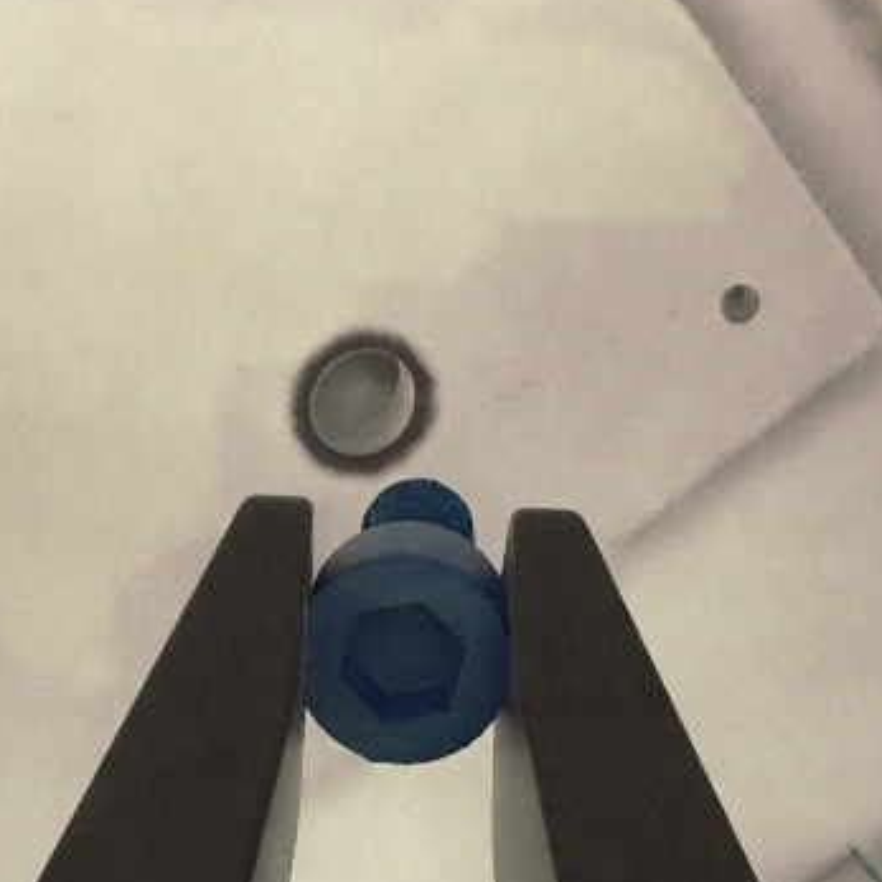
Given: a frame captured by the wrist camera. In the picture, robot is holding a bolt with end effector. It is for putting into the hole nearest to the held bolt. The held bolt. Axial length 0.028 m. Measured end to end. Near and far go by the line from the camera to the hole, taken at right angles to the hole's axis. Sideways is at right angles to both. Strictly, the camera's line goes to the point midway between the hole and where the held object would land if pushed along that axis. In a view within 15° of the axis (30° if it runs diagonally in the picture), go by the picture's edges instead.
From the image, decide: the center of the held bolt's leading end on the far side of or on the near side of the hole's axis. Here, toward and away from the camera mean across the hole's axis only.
far side

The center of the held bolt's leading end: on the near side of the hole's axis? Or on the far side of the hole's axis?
far side

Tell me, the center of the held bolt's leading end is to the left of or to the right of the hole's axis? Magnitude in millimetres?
left, 1.0 mm

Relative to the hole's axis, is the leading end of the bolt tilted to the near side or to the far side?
far side

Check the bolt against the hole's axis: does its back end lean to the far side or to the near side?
near side
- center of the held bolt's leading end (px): (418, 531)
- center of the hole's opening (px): (363, 404)
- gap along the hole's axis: 30.7 mm
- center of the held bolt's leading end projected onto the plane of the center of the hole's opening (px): (359, 422)
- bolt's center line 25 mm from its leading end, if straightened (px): (487, 659)
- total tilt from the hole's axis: 11.0 degrees
